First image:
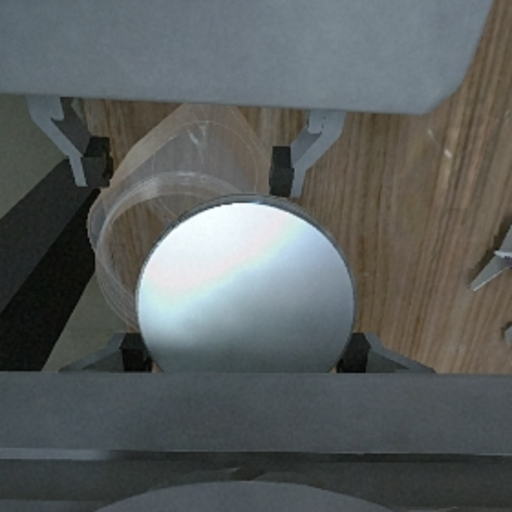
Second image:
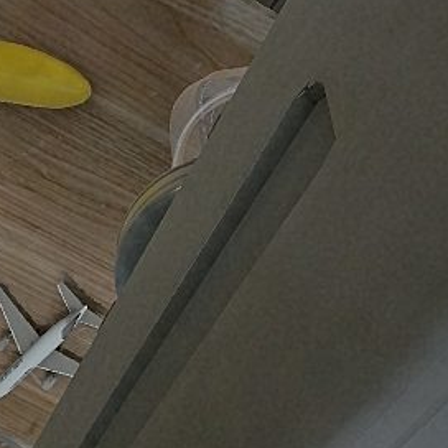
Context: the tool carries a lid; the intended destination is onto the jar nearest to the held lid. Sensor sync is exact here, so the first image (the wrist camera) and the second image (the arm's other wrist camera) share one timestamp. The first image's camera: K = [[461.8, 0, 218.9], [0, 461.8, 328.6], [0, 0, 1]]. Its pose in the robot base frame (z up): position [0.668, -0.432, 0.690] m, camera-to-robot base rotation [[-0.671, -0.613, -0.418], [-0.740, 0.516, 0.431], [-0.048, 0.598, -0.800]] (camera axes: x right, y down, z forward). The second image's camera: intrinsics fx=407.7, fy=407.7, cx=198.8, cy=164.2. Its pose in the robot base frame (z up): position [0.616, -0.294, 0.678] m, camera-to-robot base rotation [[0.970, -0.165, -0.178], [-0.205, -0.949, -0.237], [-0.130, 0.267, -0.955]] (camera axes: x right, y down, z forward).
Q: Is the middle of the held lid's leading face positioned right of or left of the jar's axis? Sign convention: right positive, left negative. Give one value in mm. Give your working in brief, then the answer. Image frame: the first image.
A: Leading end at (244, 300), jar at (182, 276)
Gap along the axis ≈ 18.2 mm
Pushed straight on, it lands at (244, 277)
Its miss has a component of 62.1 px right
Scale that way ≈ 2.31 px/mm
Offset = 62.1 / 2.31 = 26.9 mm
Answer: 26.9
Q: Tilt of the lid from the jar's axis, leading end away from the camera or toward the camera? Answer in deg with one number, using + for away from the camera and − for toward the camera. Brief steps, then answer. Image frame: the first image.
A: Leading end at (244, 300)
10 mm back along its center line: (244, 309)
If it were straight, that would be at (244, 315)
The difference has a component of 5.0 px toward the camera
At about 2.17 px/mm, that's 5.0 / 2.17 = 2.3 mm
Its back end leans asin(2.3 / 10) = 13° that way, so its leading end points away from the camera
Answer: 13
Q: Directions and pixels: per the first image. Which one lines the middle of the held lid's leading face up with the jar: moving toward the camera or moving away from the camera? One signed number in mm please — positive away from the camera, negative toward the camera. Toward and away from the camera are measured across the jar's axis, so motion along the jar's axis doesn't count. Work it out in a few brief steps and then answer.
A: The first image: leading end at (244, 300), jar at (182, 276)
The second image: leading end at (225, 253), jar at (261, 182)
Let g be the gap along the axis, d the offset away from the first image's camera, and s the offset to the right in the first image
s ≈ 26.8 mm
In the first image it looks 3.7 mm out along the axis: 0.52 g + 0.85 d - 0.11 s = 3.7
In the second image it looks 26.8 mm out along the axis: 0.31 g - 0.63 d + 0.71 s = 26.8
Solving: g = 18.3 mm, d = -3.4 mm
Answer: 3.4
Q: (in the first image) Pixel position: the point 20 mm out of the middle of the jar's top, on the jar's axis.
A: (176, 302)
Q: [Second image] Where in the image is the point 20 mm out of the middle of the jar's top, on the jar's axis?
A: (262, 199)
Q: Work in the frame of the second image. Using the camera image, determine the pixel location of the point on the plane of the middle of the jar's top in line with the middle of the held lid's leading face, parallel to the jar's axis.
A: (228, 233)
